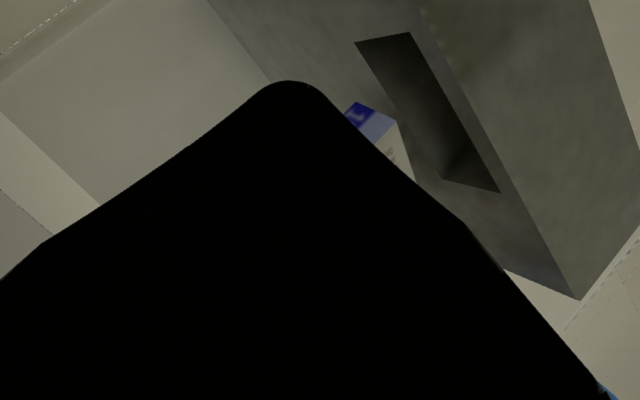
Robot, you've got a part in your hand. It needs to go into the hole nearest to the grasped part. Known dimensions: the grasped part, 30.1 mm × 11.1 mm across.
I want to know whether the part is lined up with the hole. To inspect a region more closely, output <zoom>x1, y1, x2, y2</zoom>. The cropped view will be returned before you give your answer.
<zoom>280, 0, 610, 330</zoom>
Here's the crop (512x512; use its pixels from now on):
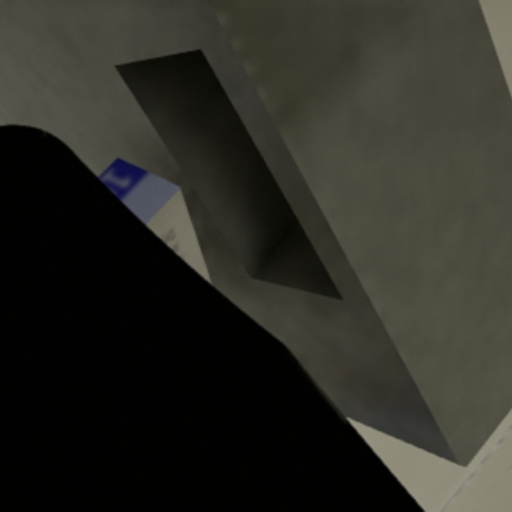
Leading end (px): (176, 246)
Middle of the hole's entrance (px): (230, 184)
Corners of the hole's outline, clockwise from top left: (114, 65), (201, 49), (343, 300), (250, 277)
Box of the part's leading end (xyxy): [117, 157, 226, 322]
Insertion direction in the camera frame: [0.69, -0.70, 0.18]
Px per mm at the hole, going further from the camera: 4.0
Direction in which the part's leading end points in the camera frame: [0.69, -0.70, 0.18]
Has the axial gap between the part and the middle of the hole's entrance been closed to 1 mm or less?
No
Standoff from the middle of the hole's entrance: 4 mm
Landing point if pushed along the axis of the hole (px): (196, 226)
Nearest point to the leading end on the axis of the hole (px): (207, 208)
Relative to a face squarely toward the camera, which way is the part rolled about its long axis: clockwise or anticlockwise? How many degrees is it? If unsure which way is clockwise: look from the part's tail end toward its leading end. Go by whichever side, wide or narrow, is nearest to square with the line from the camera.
36° anticlockwise
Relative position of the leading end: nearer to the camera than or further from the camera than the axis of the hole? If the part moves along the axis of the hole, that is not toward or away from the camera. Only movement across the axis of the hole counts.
Further
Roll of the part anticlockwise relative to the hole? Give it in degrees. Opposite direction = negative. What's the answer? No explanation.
-23
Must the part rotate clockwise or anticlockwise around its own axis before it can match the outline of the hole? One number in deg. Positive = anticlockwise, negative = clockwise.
+23
